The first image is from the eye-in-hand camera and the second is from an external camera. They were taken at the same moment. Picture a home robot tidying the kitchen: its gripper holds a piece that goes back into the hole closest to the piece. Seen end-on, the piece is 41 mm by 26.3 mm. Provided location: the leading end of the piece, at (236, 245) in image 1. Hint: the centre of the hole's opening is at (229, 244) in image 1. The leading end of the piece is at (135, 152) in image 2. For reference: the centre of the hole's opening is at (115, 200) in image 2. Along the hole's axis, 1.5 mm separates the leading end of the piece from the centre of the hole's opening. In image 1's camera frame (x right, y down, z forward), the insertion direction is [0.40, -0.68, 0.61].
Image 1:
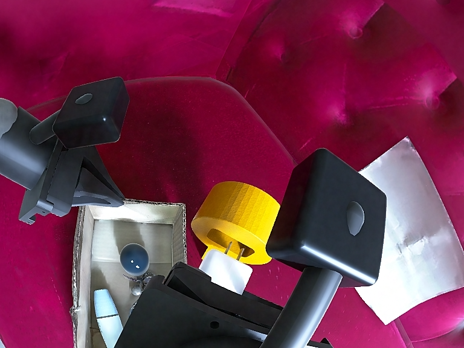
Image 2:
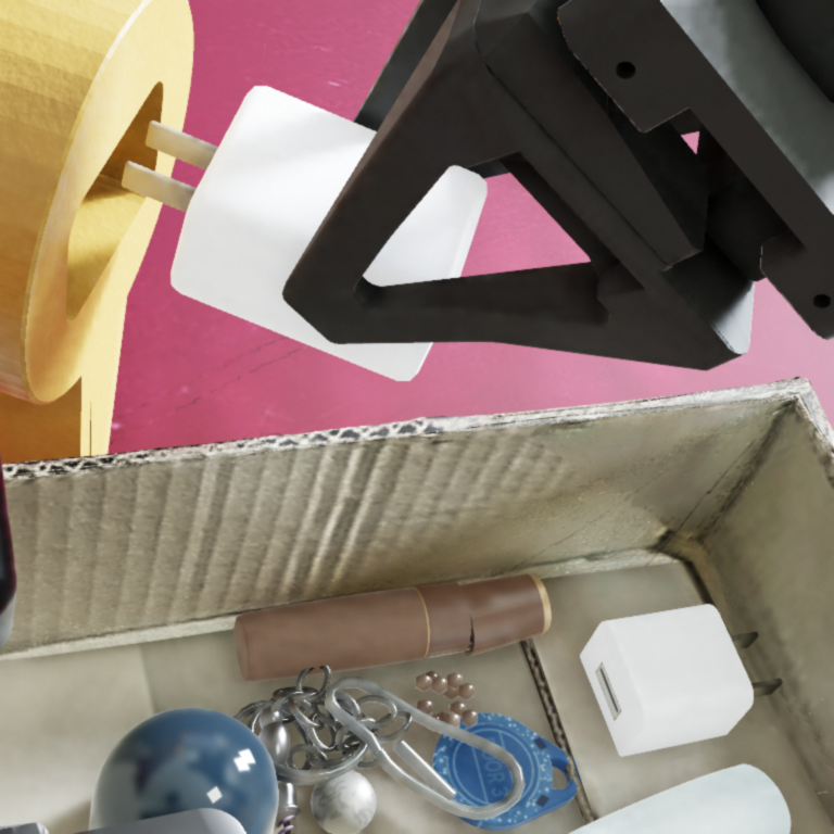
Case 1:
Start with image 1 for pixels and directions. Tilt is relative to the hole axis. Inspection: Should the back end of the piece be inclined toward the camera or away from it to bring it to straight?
The back end should be inclined 5° toward the camera.

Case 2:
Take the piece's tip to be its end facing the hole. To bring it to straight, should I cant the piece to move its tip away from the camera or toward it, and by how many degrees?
Tip away from the camera, 5°

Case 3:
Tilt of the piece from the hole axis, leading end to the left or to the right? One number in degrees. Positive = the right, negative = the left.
0

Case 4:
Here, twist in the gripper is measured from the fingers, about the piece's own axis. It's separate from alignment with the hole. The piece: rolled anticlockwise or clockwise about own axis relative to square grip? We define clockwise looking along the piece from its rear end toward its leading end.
anticlockwise

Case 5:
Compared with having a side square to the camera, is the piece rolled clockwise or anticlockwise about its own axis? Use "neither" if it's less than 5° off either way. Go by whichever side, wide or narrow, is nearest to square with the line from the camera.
clockwise

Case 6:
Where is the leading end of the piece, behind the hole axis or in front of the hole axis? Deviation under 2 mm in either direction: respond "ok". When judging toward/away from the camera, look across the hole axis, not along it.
in front

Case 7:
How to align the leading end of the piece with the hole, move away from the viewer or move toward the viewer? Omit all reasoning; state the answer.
away
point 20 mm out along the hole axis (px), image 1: (220, 261)
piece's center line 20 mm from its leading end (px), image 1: (227, 264)
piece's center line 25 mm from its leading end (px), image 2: (259, 202)
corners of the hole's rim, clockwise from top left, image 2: (166, 67), (154, 184), (64, 336), (69, 220)
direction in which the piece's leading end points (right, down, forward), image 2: [-0.93, -0.37, -0.08]
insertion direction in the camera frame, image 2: [-0.94, -0.33, 0.00]
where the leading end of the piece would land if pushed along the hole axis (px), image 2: (128, 149)
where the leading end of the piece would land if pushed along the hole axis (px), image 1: (237, 243)

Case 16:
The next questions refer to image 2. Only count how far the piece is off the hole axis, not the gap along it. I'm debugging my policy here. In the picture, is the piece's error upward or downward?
Upward

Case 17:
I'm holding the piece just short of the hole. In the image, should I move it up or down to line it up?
down
